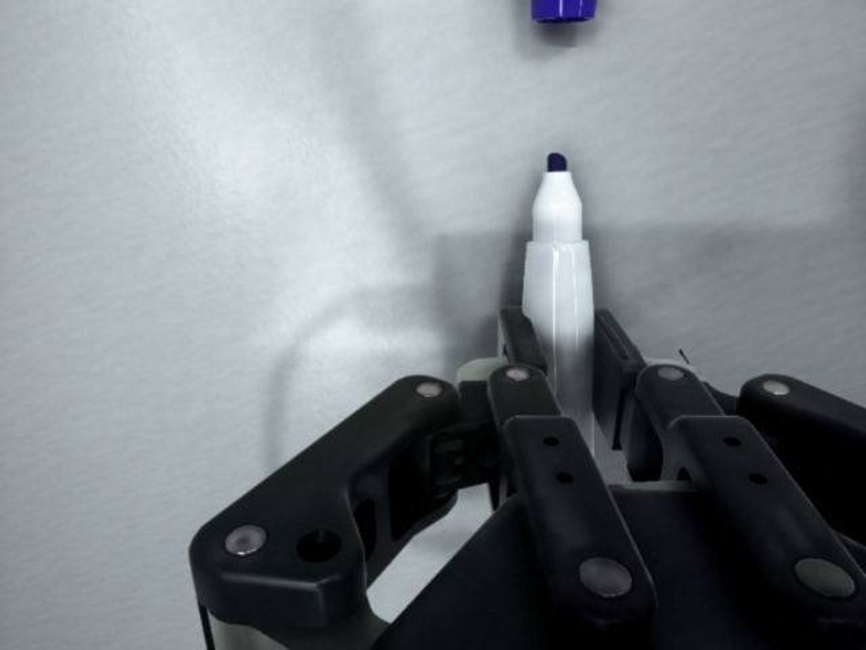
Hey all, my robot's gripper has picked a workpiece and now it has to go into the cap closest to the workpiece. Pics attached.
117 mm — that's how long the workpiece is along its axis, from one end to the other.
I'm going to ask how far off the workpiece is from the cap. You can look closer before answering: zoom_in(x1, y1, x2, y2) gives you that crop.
zoom_in(410, 0, 730, 320)
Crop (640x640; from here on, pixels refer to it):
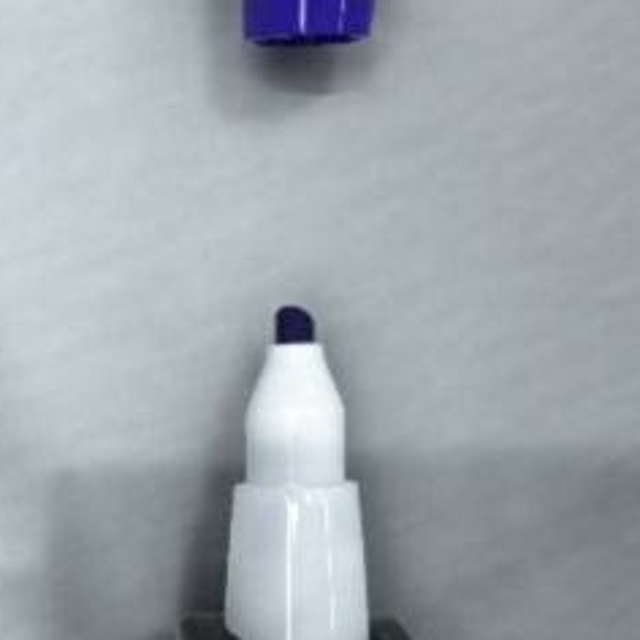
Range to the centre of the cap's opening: 16.5 cm
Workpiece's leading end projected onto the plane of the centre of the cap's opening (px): [305, 39]
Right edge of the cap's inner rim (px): [361, 39]
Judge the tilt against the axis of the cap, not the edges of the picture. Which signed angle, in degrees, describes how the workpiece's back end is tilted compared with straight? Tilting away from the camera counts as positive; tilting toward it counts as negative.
-10.3°
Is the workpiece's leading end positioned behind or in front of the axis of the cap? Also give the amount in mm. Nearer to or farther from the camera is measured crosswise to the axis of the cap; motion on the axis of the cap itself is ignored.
Can't tell exactly from this view: somewhere between 10.0 mm in front and 5.0 mm behind. I'd look again from closer, or from another side.
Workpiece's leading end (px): [291, 305]
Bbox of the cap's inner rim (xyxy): [251, 35, 361, 46]
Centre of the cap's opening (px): [305, 41]
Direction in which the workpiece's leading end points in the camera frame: [-0.04, -0.98, -0.17]
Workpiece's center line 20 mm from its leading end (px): [291, 470]
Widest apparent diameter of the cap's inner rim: 110 px
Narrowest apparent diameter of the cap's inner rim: 10 px
